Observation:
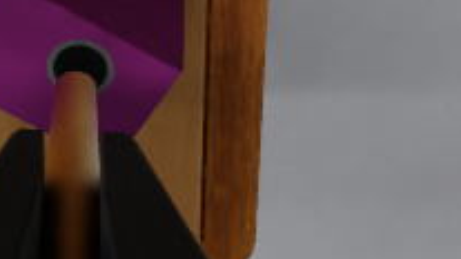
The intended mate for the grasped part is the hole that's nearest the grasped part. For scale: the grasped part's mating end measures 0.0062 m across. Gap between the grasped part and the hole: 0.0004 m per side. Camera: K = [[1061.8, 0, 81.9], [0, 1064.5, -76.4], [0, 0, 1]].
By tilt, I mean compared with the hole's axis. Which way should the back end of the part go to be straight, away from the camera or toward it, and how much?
Toward the camera, 4 degrees.
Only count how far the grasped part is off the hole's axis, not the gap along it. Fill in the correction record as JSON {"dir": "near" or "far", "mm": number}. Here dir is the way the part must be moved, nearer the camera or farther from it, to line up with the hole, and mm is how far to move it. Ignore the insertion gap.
{"dir": "far", "mm": 0.7}
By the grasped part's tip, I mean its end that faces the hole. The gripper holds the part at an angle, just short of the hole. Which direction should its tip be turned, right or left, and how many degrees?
Right, 5 degrees
